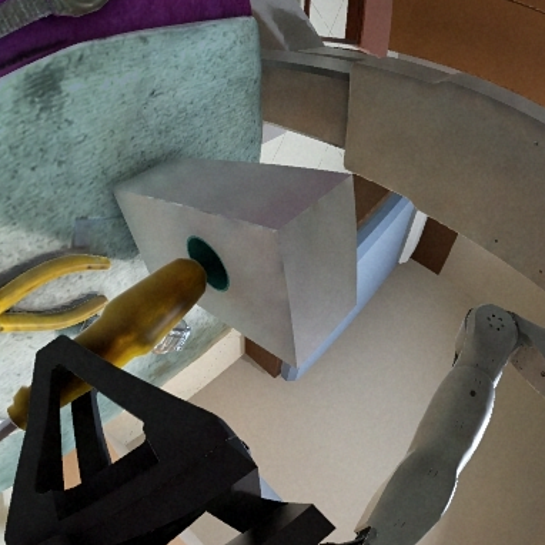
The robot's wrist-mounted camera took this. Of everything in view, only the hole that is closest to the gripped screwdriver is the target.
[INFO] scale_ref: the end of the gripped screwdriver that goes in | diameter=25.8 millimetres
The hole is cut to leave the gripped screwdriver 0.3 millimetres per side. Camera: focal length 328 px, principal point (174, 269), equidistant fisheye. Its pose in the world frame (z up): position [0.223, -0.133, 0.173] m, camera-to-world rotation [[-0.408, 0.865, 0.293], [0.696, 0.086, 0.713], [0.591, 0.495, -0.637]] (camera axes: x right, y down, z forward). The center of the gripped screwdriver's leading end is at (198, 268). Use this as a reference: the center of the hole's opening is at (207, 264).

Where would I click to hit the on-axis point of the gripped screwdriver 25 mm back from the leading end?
(155, 305)
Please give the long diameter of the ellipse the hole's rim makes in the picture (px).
60
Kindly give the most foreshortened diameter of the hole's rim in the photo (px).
25
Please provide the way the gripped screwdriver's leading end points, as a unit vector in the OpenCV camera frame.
[0.74, -0.61, 0.28]
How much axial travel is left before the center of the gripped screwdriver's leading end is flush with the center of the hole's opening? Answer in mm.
4 mm
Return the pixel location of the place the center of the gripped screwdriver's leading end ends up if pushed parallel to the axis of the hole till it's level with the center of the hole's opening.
(206, 263)
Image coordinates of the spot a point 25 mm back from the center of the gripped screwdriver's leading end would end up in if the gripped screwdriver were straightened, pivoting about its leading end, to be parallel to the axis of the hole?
(152, 300)
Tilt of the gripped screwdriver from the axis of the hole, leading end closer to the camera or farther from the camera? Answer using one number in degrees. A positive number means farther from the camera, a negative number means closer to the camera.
-3
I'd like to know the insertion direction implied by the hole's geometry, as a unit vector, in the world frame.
[-0.68, 0.73, 0.00]
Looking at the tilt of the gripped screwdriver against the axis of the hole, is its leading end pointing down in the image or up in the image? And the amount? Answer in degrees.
6° up
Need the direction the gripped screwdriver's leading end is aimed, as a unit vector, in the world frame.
[-0.75, 0.66, -0.04]
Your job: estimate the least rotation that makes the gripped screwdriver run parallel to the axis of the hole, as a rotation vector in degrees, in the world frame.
[2, 2, -6]
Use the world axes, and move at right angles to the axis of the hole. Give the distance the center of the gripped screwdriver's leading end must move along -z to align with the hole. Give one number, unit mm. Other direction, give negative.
0
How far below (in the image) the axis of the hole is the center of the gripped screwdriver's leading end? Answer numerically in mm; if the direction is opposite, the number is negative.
-1
